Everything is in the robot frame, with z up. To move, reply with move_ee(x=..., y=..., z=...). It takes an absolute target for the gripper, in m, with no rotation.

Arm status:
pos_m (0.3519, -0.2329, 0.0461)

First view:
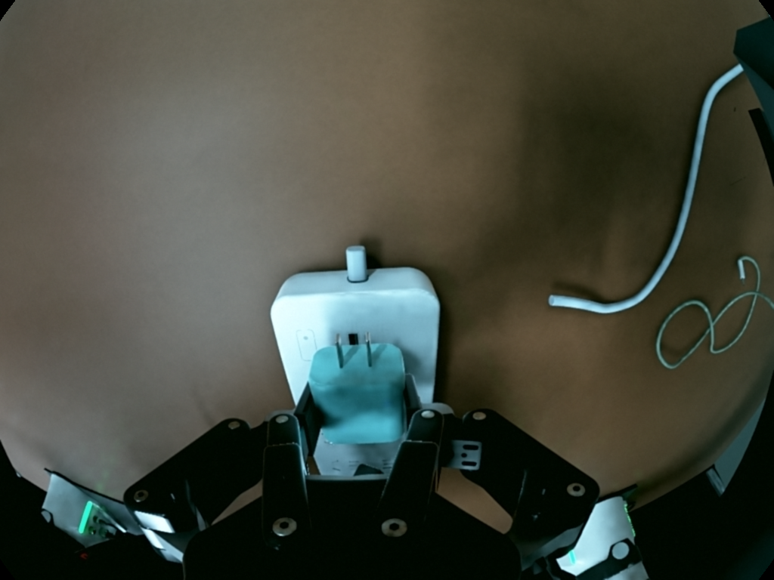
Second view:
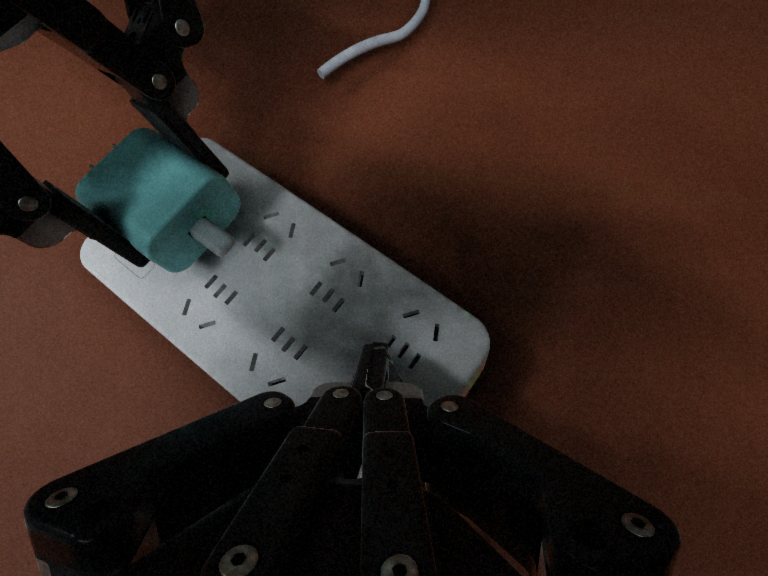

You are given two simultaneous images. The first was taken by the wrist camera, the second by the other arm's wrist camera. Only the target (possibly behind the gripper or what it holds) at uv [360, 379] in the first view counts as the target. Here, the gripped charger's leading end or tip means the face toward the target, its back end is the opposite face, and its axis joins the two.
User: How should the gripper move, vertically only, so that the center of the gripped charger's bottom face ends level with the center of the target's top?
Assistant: move_ee(x=0.3519, y=-0.2329, z=0.0343)

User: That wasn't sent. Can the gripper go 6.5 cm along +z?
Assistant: move_ee(x=0.3519, y=-0.2329, z=0.1111)
